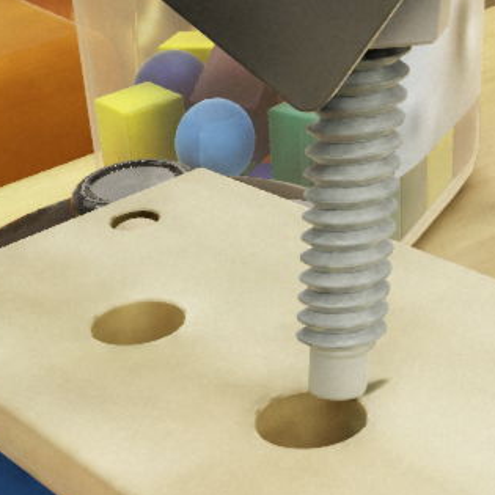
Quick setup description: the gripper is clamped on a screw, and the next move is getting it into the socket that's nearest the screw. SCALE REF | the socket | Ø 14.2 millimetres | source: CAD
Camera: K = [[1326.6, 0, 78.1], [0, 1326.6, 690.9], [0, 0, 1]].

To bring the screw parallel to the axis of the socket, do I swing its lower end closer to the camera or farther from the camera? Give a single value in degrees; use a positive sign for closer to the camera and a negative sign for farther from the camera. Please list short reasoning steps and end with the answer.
If it were straight, the screw would be seen about 61° from end-on
It's seen about 68° from end-on
Its back end leans 68 - 61 = 7° farther from the camera, so its lower end points closer to the camera
=> -7
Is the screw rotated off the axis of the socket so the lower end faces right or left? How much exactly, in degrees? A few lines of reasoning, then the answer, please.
Lower end at x=336, y=391
30 mm back along its center line: x=354, y=141
If it were straight, that would be at x=328, y=153
The difference has a component of 27.1 px right
At about 9.03 px/mm, that's 27.1 / 9.03 = 3.0 mm
Its back end leans asin(3.0 / 30) = 6° that way, so its lower end points left
=> 6 degrees left
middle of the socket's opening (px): x=310, y=417
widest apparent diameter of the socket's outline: 113 px
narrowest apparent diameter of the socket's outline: 57 px
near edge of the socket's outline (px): x=311, y=447
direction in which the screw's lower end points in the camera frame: [0.04, 0.82, 0.56]
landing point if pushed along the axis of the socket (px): x=337, y=415
